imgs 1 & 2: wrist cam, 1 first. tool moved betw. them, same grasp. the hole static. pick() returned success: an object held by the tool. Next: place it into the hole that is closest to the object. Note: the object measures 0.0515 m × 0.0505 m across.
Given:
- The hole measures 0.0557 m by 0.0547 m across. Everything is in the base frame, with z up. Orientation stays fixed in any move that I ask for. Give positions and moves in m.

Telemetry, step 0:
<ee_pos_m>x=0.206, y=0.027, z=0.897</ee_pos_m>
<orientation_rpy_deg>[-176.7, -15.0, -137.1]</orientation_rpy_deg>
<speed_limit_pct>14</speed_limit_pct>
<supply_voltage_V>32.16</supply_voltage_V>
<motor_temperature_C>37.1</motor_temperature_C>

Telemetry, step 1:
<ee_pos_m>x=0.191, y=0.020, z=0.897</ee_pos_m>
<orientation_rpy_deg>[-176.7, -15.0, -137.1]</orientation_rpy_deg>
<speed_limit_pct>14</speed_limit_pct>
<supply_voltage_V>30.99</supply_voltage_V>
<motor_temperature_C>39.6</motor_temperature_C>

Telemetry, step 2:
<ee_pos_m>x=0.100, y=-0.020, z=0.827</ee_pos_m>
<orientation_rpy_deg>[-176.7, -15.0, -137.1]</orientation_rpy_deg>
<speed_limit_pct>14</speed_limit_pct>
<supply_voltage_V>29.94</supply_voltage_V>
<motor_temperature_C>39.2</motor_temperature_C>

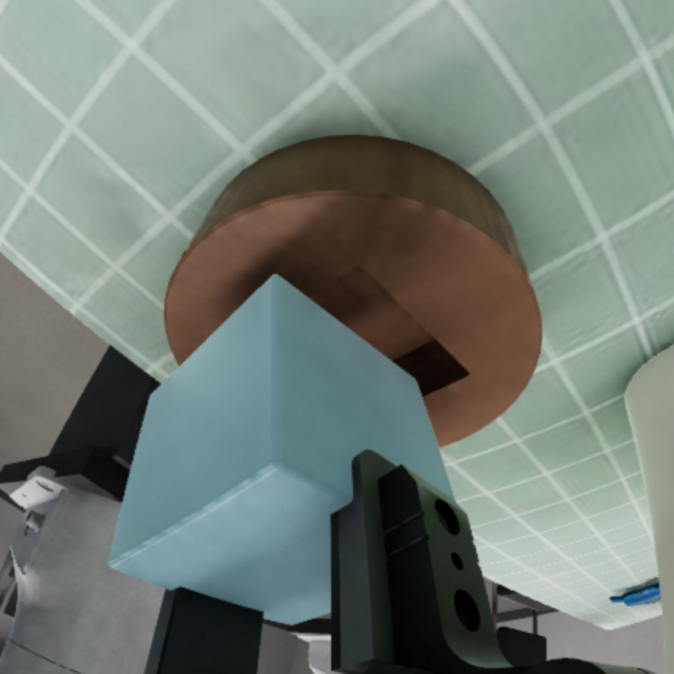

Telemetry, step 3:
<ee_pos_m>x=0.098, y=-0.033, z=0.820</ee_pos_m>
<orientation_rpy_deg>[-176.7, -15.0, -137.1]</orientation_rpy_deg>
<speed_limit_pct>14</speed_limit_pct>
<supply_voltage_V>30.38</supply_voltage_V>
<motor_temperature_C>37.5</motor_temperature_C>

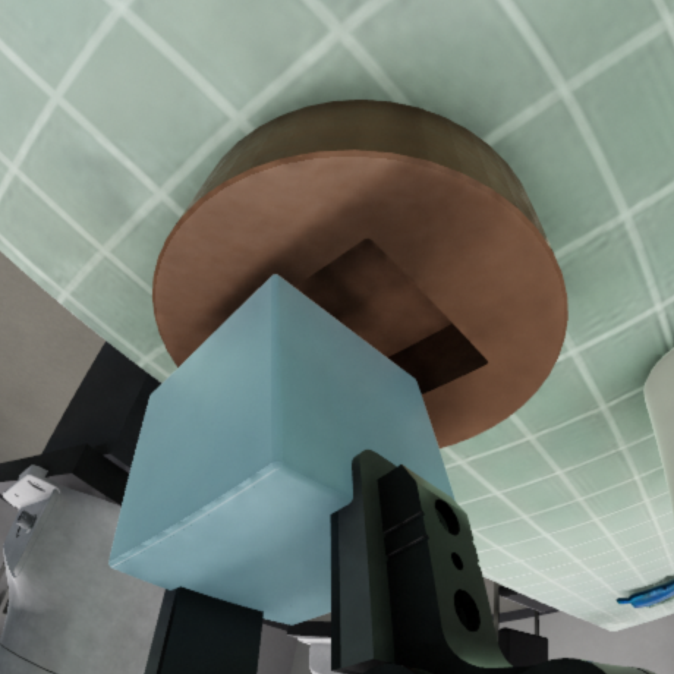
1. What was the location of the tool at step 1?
x=0.191, y=0.020, z=0.897
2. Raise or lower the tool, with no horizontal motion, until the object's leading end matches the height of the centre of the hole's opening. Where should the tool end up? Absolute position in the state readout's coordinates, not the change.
x=0.098, y=-0.033, z=0.804
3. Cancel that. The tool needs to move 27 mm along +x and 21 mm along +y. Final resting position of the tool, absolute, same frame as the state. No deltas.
x=0.125, y=-0.012, z=0.820
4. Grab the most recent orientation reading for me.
[-176.7, -15.0, -137.1]
